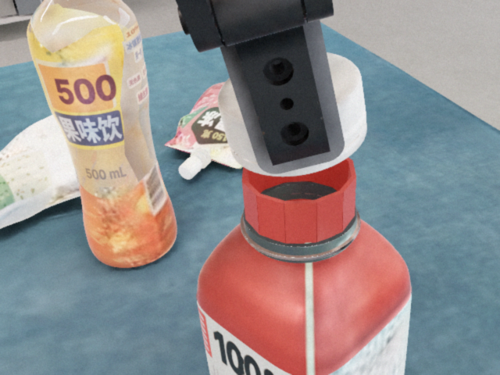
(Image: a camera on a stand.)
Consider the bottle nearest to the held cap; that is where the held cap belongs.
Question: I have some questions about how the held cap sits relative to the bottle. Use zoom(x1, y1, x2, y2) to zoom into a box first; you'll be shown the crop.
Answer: zoom(190, 50, 400, 260)
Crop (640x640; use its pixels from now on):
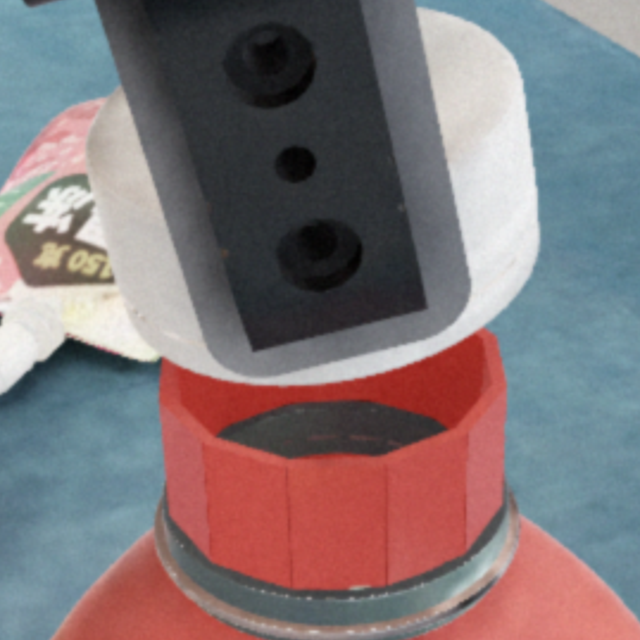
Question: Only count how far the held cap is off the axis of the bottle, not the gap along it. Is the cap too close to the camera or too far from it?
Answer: Too far
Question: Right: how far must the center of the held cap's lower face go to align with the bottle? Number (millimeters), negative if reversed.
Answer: -0.1
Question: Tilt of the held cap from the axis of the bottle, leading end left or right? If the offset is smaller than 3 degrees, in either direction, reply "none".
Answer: right
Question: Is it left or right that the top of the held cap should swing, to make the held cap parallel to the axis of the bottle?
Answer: right
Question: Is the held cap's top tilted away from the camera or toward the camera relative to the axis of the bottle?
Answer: toward
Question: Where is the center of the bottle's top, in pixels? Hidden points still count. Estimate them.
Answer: (329, 367)
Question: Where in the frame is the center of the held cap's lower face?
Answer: (327, 260)
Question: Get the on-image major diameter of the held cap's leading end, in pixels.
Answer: 419 px
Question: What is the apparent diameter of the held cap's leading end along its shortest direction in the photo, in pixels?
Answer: 226 px
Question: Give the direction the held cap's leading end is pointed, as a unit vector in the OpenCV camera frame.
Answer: [0.20, 0.78, 0.60]
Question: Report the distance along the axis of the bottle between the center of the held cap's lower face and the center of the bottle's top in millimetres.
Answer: 11.3 mm
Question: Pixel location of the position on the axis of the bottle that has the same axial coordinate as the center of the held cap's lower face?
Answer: (326, 268)
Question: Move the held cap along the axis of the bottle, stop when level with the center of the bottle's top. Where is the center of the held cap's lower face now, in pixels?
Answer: (330, 359)
